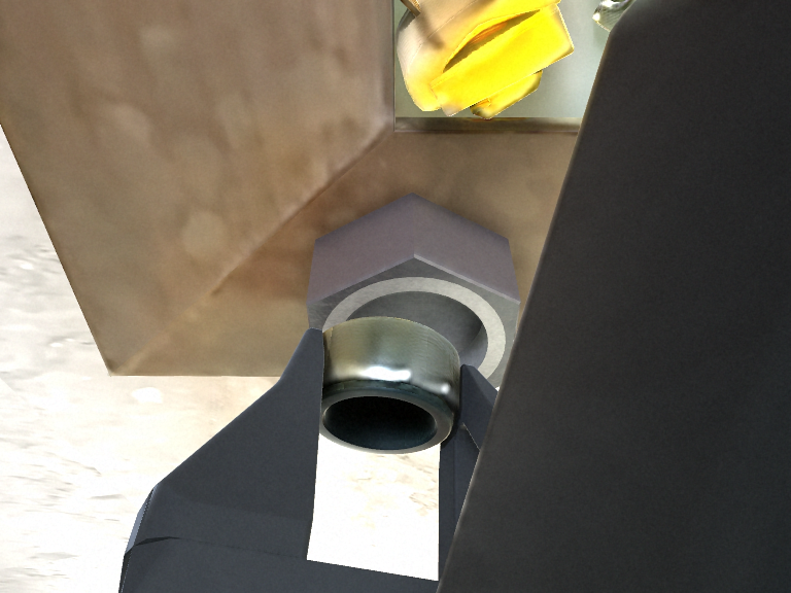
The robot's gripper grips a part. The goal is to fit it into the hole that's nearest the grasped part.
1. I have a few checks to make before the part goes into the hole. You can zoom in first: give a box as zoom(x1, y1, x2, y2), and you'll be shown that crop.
zoom(220, 193, 620, 593)
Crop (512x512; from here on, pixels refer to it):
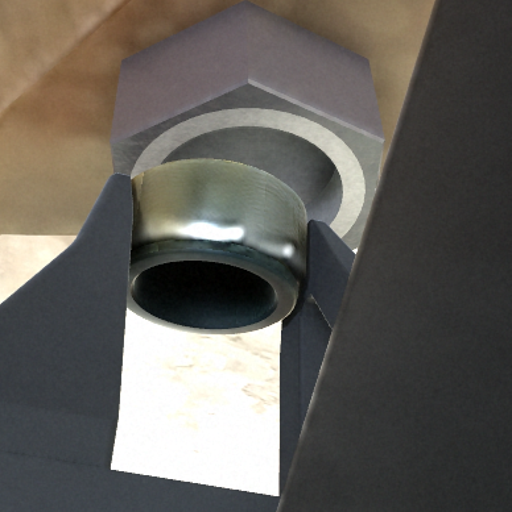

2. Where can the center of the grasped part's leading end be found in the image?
[212, 210]

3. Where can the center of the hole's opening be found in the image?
[246, 197]

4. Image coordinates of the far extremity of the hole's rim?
[245, 259]

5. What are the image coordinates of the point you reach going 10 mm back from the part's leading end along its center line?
[207, 257]

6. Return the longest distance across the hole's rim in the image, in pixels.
192

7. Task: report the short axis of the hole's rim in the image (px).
133

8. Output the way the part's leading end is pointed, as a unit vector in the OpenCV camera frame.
[0.07, -0.79, 0.61]

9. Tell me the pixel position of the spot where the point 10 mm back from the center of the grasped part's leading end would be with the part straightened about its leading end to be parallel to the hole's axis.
[211, 252]

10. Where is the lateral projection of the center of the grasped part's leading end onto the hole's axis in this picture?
[247, 225]

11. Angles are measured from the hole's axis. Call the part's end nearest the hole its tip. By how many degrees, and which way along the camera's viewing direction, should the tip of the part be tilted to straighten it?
10° away from the camera

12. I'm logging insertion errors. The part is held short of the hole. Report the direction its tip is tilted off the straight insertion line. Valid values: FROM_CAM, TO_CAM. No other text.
TO_CAM

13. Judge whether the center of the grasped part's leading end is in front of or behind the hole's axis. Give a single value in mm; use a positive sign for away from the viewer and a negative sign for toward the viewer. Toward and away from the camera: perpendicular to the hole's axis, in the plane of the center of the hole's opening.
-4.1
